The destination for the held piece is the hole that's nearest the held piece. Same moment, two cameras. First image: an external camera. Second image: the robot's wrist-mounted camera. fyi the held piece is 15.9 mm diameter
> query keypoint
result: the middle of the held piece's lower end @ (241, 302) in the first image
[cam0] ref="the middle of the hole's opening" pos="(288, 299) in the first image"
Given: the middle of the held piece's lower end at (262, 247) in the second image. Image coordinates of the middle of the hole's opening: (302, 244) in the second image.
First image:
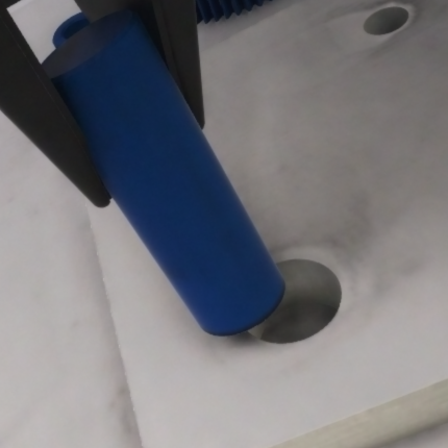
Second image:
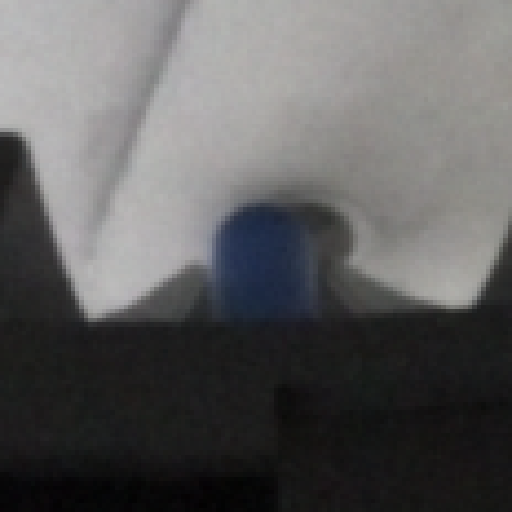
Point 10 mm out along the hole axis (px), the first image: (273, 263)
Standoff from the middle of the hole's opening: 4.1 mm
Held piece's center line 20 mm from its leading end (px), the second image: (263, 301)
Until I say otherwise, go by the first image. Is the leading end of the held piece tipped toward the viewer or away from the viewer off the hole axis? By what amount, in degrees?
Toward, 13 degrees
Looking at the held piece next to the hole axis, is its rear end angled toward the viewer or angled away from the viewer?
Away
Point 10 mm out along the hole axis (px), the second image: (305, 281)
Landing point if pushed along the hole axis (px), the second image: (261, 232)
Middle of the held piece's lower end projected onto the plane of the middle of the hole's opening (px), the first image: (247, 315)
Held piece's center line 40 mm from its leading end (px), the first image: (118, 103)
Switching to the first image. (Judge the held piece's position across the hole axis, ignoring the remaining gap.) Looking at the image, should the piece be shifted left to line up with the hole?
No
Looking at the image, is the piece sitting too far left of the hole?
Yes
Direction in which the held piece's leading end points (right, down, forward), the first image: [0.51, 0.67, 0.53]
